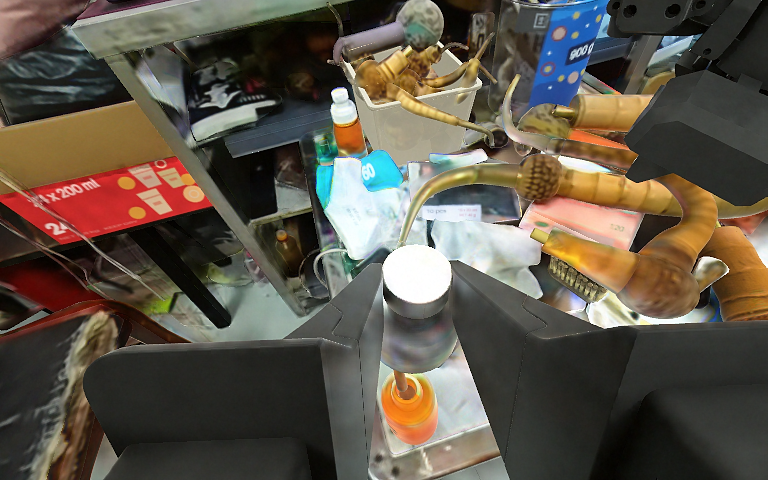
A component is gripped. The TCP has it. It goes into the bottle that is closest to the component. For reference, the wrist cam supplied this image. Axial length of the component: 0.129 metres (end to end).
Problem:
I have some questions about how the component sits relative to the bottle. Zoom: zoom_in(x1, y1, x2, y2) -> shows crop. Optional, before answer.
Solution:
zoom_in(350, 340, 450, 440)
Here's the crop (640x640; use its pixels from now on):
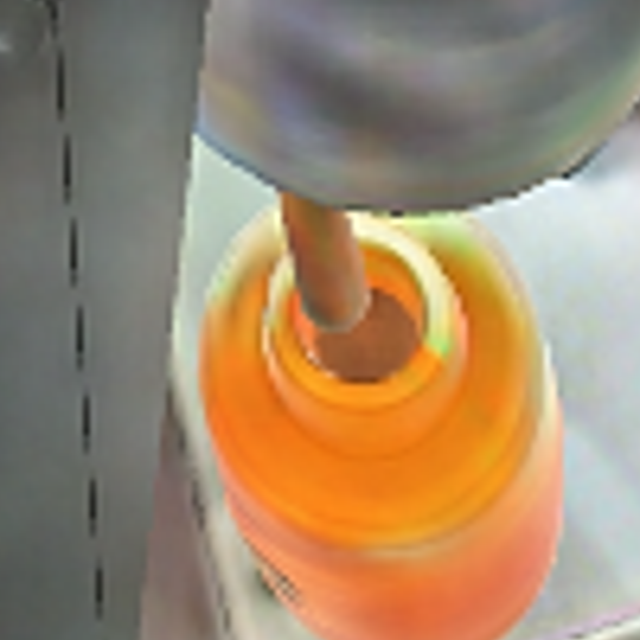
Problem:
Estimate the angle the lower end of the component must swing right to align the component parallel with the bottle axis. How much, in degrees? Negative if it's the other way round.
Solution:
+5.7
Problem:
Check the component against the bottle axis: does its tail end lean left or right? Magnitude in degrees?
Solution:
5.7° right
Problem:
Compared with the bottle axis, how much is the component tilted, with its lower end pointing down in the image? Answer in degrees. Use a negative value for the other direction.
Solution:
+0.6
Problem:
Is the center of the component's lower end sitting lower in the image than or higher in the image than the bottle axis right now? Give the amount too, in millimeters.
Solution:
6.8 mm lower
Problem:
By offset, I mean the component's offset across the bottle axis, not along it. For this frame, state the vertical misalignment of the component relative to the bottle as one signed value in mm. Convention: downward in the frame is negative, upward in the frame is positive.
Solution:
-6.8 mm
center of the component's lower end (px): [333, 297]
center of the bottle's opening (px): [358, 308]
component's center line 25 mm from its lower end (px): [340, 215]
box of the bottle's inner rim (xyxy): [292, 240, 424, 379]
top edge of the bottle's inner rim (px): [355, 238]
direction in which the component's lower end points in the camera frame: [0.02, 0.63, 0.77]
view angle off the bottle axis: 14.6°
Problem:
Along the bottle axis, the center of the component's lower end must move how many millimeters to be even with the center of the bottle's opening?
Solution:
Hard to tell from nearly end-on: probably 17 to 43 mm. A side view would help.
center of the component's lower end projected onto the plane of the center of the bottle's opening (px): [354, 375]
